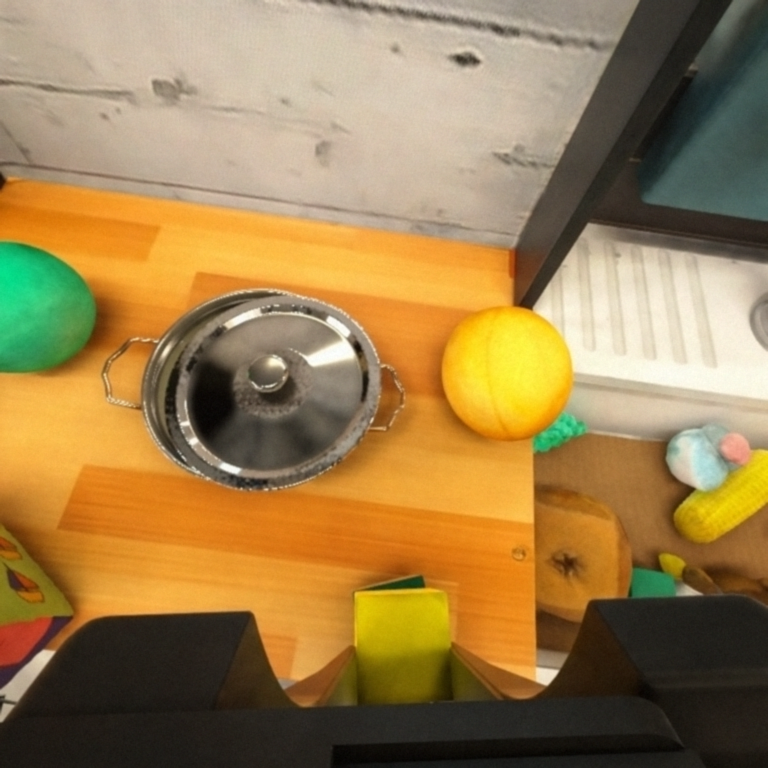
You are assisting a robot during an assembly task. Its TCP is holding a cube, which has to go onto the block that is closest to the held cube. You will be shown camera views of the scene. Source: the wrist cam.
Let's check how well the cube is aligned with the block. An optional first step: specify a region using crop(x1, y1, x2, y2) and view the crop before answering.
crop(290, 500, 520, 730)
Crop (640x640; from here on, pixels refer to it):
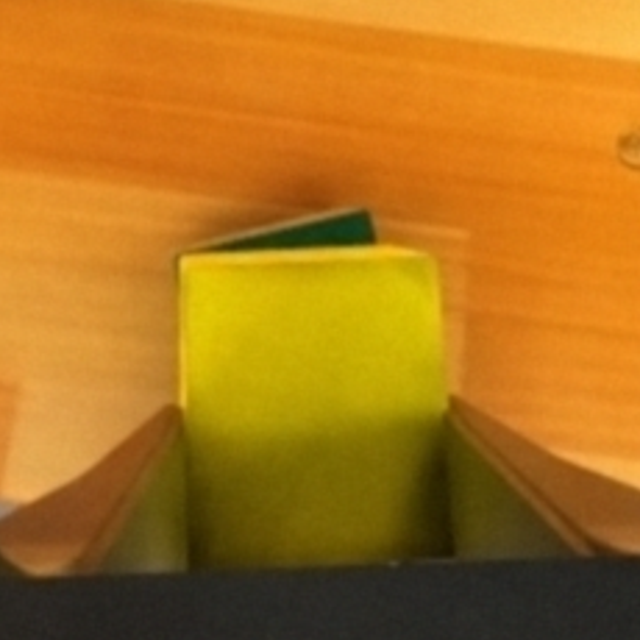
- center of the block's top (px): [294, 343]
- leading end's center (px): [292, 372]
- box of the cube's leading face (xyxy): [179, 245, 411, 512]
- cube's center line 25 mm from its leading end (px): [314, 404]
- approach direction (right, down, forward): [-0.07, 0.40, 0.92]
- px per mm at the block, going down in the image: 8.2
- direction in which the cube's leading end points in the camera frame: [-0.08, 0.39, 0.92]
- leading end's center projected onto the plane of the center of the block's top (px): [288, 367]
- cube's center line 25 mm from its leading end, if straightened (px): [312, 401]

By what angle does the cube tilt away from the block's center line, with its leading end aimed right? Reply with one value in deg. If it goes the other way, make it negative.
-1

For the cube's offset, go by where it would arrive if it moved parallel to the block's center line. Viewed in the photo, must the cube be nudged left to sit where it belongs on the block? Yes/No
No

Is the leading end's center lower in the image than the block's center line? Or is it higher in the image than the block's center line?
lower

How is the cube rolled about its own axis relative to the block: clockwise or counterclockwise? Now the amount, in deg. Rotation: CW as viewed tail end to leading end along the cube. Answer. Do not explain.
clockwise, 9 degrees

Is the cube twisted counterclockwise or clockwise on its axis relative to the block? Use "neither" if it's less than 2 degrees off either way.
clockwise
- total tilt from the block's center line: 1 degree
